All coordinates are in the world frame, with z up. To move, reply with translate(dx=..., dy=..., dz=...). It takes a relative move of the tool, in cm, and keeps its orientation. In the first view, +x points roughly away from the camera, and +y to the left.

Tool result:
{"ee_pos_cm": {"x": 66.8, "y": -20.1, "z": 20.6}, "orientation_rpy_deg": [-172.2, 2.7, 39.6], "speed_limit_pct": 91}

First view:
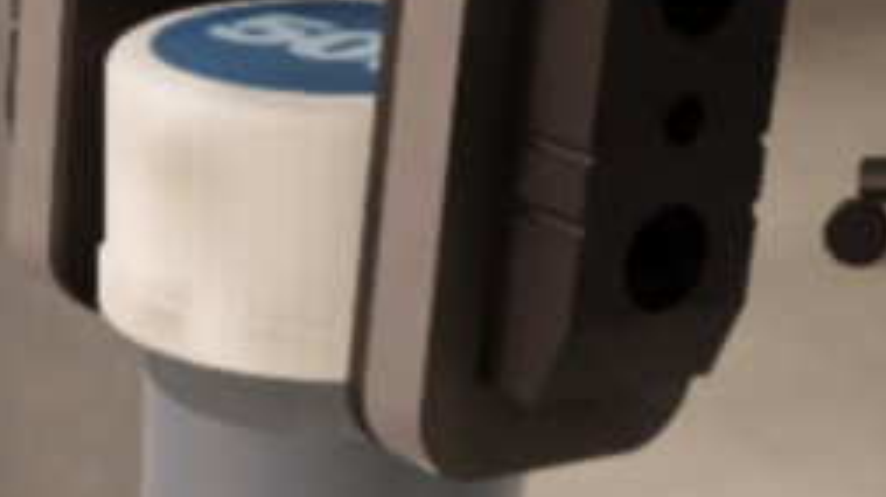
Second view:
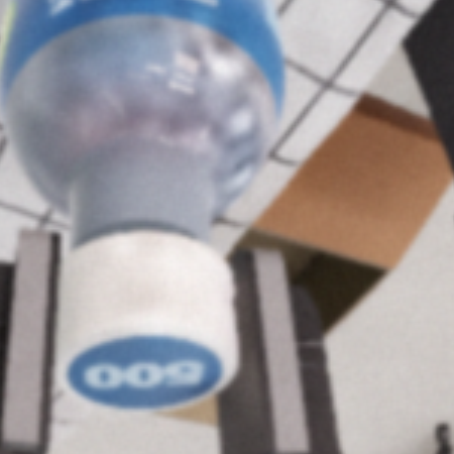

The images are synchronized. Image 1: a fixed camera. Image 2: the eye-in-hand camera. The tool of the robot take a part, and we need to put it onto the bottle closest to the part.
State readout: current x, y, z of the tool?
{"x": 66.8, "y": -20.1, "z": 20.6}
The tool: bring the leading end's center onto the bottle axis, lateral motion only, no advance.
translate(dx=0.0, dy=0.0, dz=0.0)
